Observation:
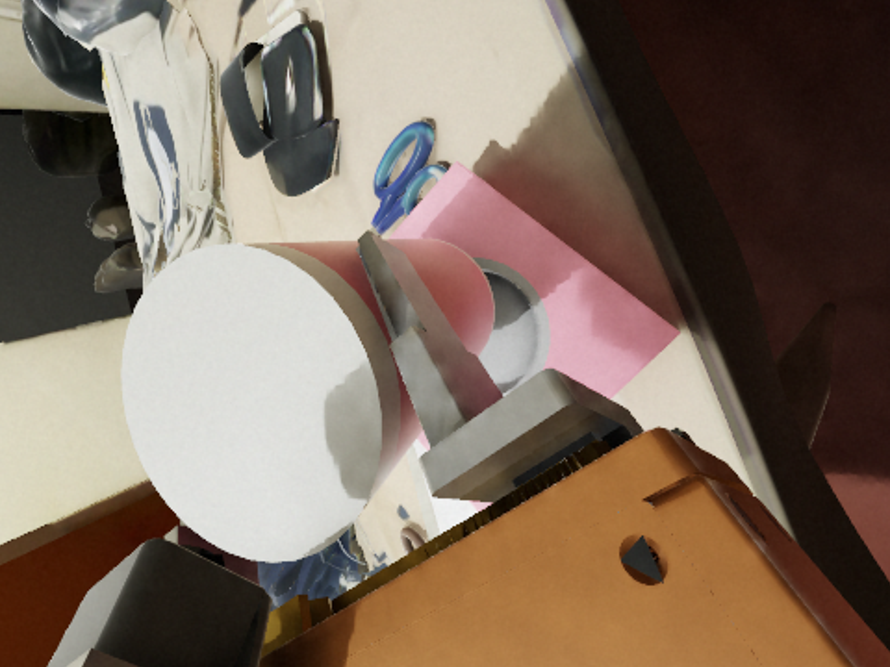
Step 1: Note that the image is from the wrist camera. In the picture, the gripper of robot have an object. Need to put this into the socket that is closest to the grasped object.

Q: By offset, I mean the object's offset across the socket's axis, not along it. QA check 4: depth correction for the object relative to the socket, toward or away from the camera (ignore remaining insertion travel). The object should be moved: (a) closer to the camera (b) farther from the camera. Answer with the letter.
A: a

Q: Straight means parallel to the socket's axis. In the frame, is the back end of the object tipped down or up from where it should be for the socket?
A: down

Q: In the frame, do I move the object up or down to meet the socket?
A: down

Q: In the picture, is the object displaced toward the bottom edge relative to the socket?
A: No

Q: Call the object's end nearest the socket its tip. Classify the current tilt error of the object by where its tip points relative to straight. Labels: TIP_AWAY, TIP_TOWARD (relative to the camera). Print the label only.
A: TIP_AWAY

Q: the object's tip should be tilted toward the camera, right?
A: yes
